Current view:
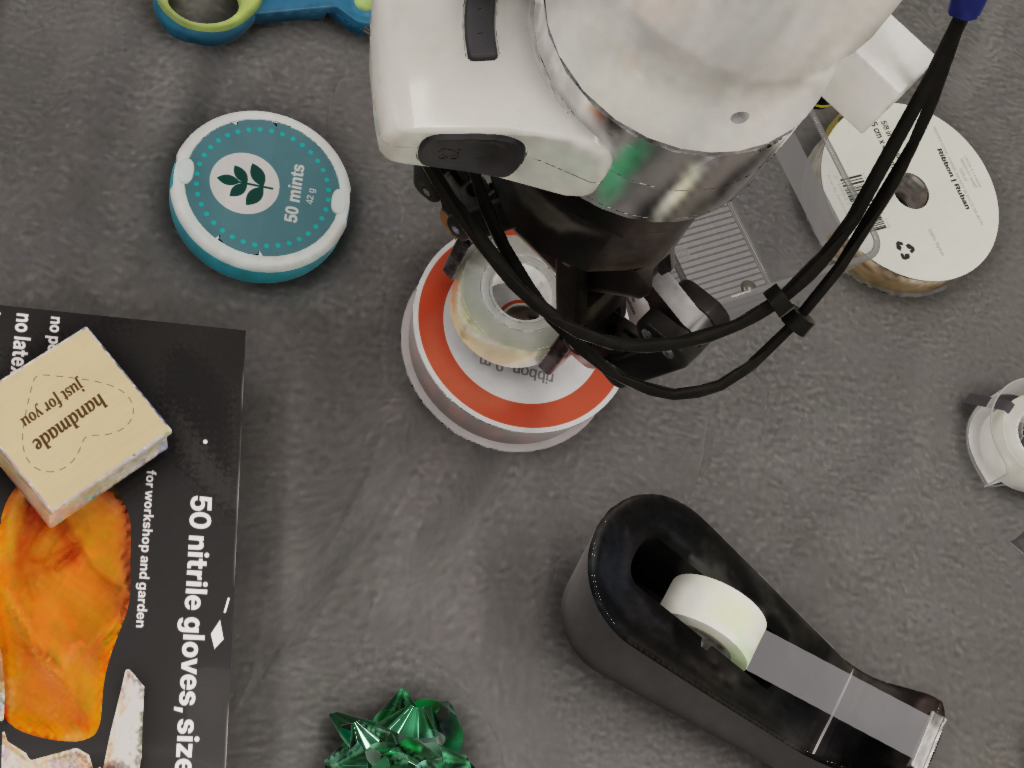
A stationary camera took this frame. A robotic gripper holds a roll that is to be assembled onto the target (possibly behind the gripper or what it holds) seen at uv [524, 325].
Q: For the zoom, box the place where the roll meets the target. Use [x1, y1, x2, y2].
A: [250, 120, 750, 620]
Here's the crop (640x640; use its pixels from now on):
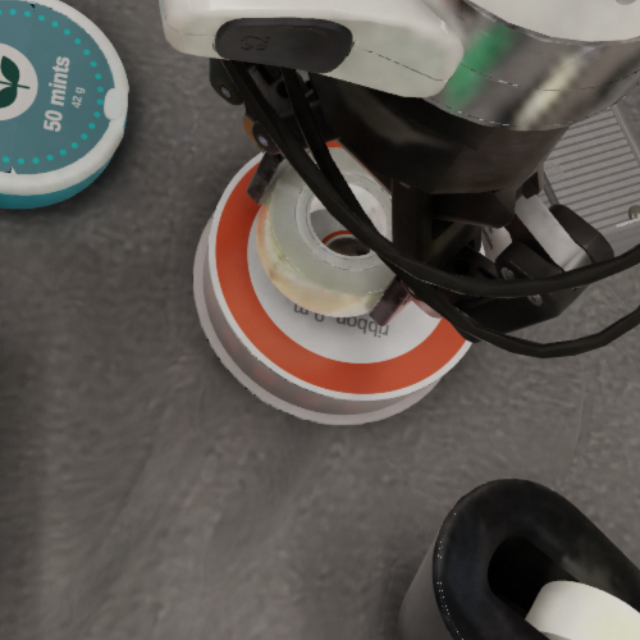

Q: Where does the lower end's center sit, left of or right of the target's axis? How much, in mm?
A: 8.5 mm left

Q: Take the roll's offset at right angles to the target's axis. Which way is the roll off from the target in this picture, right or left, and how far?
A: Left, 8.5 mm

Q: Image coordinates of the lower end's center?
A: (337, 246)

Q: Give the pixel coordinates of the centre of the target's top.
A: (350, 263)

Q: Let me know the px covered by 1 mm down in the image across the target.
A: 2.7

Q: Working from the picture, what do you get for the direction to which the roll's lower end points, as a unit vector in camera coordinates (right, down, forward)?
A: [-0.27, 0.37, 0.89]

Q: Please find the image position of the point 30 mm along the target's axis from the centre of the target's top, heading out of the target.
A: (377, 226)

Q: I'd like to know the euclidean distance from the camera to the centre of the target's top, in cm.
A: 67.0 cm

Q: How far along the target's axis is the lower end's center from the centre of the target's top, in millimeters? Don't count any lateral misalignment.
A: 12.4 mm
